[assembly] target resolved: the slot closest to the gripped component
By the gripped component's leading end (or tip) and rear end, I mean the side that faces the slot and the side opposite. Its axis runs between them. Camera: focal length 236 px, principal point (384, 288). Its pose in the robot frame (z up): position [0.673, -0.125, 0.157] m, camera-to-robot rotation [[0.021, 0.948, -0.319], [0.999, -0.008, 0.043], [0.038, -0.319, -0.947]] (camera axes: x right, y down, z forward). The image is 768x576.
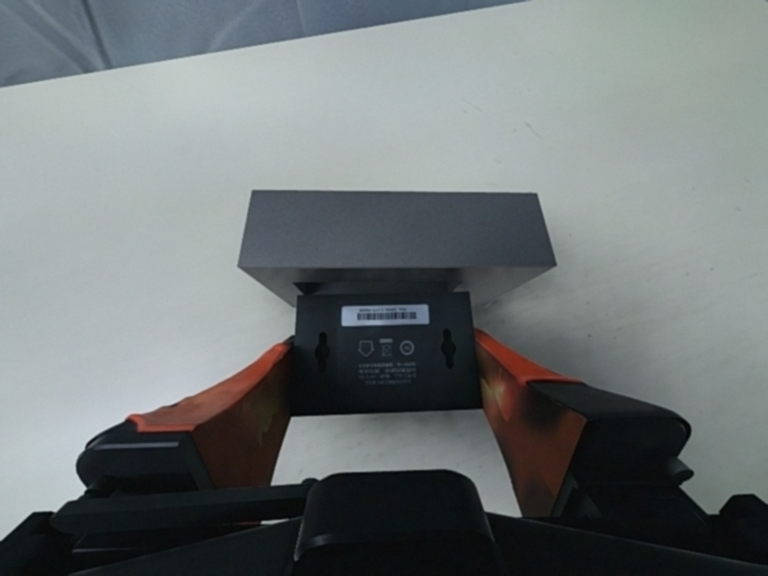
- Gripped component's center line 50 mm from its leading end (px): (386, 402)
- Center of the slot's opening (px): (378, 289)
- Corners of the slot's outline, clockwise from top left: (291, 282), (462, 281), (448, 295), (305, 296)
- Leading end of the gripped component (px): (383, 298)
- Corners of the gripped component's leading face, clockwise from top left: (297, 294), (469, 291), (454, 300), (310, 303)
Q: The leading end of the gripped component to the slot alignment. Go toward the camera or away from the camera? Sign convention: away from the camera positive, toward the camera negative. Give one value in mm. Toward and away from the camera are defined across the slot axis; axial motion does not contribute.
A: 0
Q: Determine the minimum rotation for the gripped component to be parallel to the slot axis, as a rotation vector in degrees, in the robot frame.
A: [0, -4, -1]
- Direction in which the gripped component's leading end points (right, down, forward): [-0.03, -0.97, 0.25]
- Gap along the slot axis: 5 mm
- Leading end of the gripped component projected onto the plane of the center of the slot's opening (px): (383, 289)
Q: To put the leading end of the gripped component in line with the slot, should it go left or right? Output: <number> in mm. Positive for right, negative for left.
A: -3
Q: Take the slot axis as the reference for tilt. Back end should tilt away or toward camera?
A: toward
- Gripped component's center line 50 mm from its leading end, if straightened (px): (385, 403)
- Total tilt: 4°
